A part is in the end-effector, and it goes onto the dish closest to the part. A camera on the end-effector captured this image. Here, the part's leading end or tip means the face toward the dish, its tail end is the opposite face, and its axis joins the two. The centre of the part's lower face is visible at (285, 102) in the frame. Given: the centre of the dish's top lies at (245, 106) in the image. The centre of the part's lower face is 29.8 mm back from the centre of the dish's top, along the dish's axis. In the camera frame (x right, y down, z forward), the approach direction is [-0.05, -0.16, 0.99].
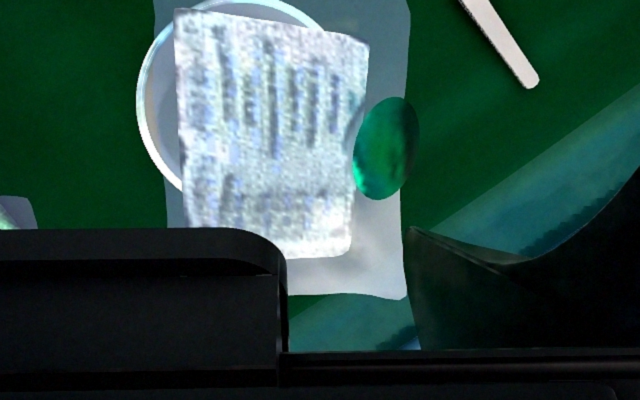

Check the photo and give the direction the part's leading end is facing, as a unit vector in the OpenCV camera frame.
[-0.04, -0.02, 1.00]
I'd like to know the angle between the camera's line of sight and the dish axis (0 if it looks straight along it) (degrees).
4.2°
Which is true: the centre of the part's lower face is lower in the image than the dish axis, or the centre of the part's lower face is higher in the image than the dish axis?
Higher
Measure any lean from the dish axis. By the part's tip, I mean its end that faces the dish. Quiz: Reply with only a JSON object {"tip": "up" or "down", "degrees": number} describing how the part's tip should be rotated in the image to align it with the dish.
{"tip": "up", "degrees": 7.8}
